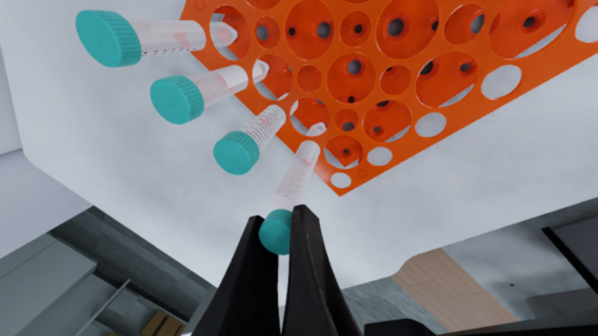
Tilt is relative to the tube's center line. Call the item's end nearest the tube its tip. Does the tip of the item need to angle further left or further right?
Further left
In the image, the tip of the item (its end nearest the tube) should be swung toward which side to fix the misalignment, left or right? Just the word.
left
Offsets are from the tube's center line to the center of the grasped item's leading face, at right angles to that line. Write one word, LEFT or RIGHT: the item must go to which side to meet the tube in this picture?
LEFT
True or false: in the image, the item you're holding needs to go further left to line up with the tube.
True
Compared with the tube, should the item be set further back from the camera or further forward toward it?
Further forward
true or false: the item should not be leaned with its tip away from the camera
true
